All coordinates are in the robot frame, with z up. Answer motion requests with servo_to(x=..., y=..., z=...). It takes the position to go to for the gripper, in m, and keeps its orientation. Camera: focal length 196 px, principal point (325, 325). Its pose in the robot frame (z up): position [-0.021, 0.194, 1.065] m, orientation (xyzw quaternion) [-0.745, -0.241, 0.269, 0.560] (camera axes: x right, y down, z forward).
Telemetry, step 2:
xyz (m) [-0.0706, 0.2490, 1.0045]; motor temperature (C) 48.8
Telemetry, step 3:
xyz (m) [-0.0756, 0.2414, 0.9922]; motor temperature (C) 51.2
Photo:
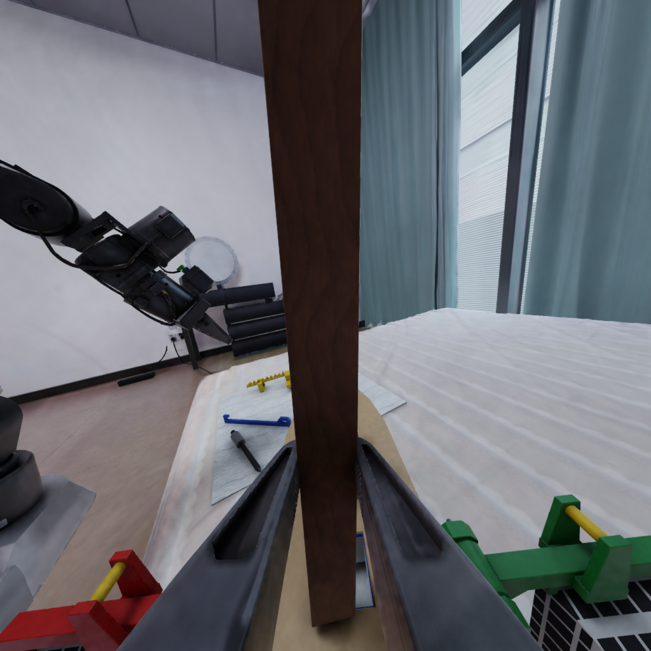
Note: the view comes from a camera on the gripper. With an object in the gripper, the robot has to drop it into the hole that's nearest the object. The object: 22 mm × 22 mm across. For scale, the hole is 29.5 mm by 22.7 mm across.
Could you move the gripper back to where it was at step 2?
servo_to(x=-0.0706, y=0.2490, z=1.0045)
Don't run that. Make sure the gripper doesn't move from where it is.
servo_to(x=-0.0756, y=0.2414, z=0.9922)
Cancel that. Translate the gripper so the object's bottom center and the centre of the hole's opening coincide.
servo_to(x=-0.0740, y=0.2558, z=0.9891)
